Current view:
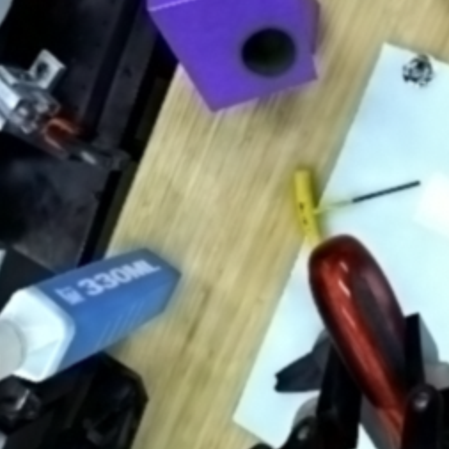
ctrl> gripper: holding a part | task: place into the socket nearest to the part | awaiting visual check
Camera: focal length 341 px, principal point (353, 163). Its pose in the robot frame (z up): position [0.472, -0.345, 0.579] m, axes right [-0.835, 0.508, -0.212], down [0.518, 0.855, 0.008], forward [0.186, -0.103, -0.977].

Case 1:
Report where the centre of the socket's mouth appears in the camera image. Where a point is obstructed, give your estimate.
(269, 53)
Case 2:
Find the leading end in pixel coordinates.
(327, 240)
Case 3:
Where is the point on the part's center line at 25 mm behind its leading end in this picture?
(351, 291)
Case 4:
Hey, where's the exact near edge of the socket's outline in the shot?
(261, 29)
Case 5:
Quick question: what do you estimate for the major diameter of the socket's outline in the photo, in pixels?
54
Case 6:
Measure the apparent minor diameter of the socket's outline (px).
47
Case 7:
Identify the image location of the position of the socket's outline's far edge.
(276, 75)
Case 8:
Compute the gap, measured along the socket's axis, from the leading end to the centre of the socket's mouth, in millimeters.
142.2
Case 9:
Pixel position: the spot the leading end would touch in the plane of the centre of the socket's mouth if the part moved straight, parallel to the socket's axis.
(265, 54)
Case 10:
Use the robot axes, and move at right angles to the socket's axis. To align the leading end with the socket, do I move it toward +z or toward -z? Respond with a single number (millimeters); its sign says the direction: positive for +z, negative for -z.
-1.0
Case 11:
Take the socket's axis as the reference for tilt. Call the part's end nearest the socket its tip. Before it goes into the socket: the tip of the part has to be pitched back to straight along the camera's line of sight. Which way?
Away from the lens
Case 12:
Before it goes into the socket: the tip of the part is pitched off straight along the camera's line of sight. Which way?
Toward the lens
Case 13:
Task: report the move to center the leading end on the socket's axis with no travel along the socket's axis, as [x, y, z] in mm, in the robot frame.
[-2.5, 0.6, -1.0]
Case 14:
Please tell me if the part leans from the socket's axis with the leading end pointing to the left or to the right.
left
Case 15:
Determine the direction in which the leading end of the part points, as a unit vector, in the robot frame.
[-0.14, -0.98, 0.16]
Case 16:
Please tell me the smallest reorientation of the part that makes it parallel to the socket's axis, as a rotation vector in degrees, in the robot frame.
[39, -4, 7]
